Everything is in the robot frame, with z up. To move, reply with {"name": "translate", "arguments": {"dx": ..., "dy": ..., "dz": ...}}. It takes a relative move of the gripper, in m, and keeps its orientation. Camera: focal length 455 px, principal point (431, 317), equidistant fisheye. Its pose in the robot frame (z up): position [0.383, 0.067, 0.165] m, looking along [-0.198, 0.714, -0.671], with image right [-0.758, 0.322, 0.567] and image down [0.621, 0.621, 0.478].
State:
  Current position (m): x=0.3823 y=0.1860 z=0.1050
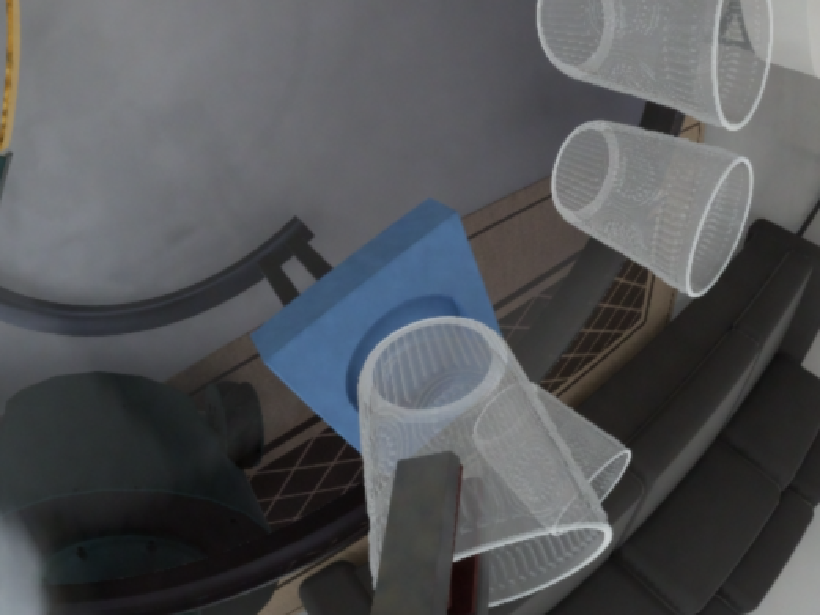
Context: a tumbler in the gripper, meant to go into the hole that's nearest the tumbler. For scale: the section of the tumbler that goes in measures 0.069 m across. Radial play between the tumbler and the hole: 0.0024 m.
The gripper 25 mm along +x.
{"name": "translate", "arguments": {"dx": 0.0250, "dy": 0.0000, "dz": 0.0000}}
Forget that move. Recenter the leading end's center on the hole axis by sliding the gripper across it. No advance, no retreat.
{"name": "translate", "arguments": {"dx": 0.0021, "dy": 0.0112, "dz": 0.0000}}
